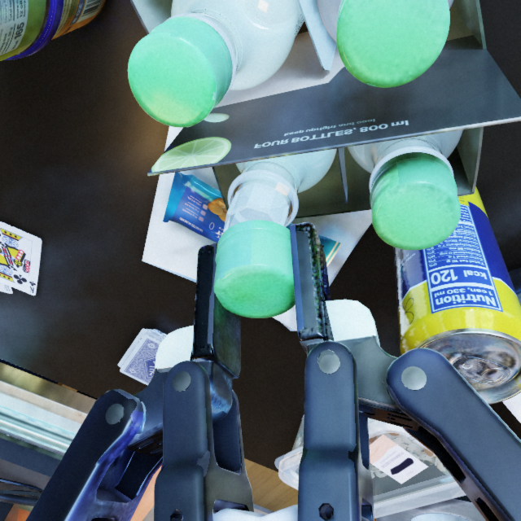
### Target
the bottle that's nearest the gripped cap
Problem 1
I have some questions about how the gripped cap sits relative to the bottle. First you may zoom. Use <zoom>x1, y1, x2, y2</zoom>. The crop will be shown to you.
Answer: <zoom>200, 130, 370, 300</zoom>
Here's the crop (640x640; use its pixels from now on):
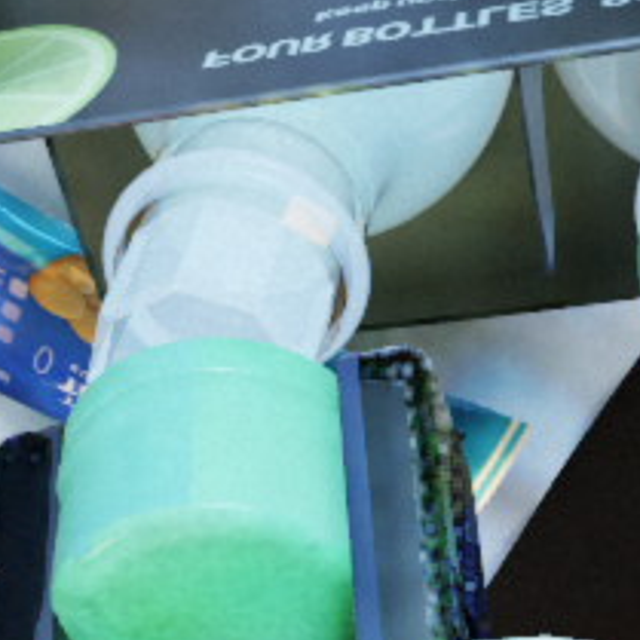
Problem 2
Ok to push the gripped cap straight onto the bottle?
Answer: Not yet. Swing the gripped cap's tail end 11° left and 5° to the near side, pivoting on its leading end. Move the gripped cap 3.9 mm left and 2.8 mm to the far side. Then push it straight on.
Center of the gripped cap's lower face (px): [220, 451]
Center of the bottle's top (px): [197, 377]
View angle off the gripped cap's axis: 46°
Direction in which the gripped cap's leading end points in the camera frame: [0.02, -0.74, 0.67]
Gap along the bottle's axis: 12.2 mm
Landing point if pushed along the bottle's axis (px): [246, 367]
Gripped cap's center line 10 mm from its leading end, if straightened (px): [195, 530]
